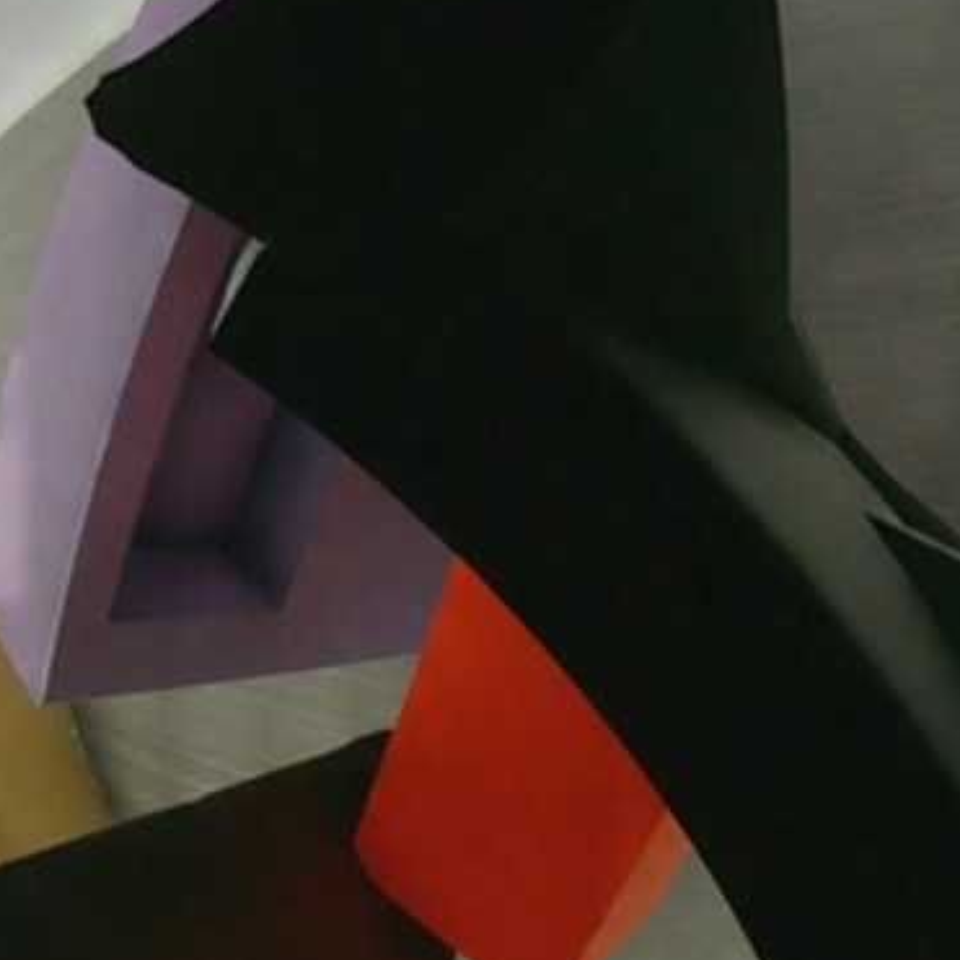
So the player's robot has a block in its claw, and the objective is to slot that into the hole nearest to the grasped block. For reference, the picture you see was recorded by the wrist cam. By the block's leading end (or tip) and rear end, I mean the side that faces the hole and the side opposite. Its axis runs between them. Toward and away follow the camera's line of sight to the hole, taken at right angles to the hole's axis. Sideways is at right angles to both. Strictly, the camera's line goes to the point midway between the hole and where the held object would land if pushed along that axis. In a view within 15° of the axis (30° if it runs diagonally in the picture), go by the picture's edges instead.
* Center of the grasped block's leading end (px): (491, 638)
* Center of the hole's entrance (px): (270, 421)
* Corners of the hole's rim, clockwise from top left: (266, 161), (442, 235), (282, 611), (106, 622)
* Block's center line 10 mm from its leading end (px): (571, 687)
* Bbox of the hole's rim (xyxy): [106, 161, 442, 622]
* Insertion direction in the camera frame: [-0.69, -0.51, 0.50]
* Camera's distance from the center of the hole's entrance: 9.1 cm
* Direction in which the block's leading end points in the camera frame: [-0.76, -0.43, 0.49]
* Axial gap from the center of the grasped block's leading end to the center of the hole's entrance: 29.9 mm
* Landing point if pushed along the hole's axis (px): (318, 495)
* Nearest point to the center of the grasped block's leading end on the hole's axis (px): (458, 569)

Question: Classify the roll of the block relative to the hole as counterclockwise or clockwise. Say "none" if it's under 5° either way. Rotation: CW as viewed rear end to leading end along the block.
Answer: none

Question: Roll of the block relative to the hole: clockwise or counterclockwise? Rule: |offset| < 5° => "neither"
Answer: neither

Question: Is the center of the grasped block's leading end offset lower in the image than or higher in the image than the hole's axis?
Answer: Lower

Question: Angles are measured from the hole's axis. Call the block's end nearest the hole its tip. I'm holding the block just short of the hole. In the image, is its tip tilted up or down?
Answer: Down

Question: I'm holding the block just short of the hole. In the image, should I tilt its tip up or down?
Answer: Up

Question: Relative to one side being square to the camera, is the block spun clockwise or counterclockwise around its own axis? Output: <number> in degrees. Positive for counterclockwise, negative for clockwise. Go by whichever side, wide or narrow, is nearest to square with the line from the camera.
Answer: 24

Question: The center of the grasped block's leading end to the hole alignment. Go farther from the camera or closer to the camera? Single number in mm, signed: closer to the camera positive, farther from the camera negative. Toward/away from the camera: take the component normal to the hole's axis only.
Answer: 13.7
